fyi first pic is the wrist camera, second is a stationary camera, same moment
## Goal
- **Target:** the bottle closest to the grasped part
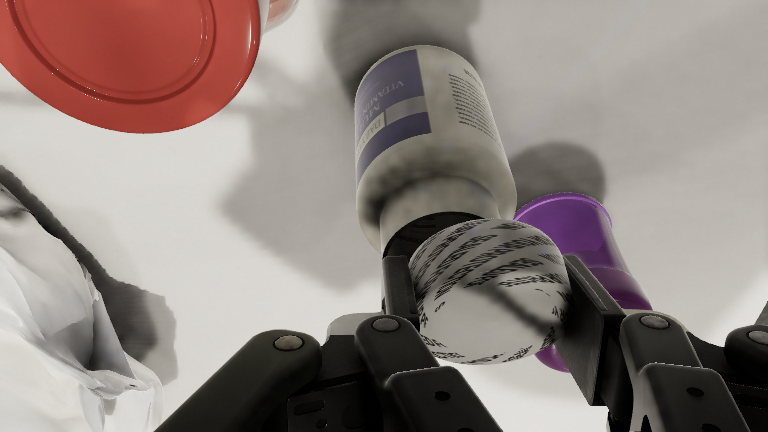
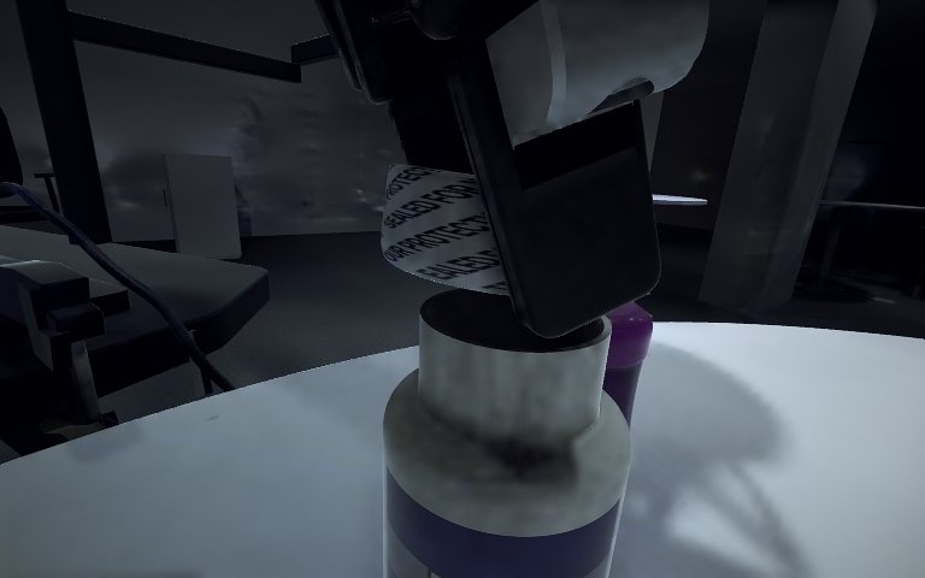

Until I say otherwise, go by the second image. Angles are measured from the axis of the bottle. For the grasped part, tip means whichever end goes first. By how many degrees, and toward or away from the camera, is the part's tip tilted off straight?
2 degrees, toward the camera.

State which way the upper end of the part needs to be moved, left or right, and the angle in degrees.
Left, 6 degrees

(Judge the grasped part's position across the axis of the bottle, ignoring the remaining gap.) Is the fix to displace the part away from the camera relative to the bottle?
No

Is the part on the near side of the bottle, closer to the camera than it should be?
No

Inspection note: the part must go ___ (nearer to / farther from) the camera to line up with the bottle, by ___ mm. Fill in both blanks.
Nearer to, 7 mm

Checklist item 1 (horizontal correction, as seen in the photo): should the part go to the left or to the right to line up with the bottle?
Right

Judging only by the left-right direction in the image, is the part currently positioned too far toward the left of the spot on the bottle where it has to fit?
Yes
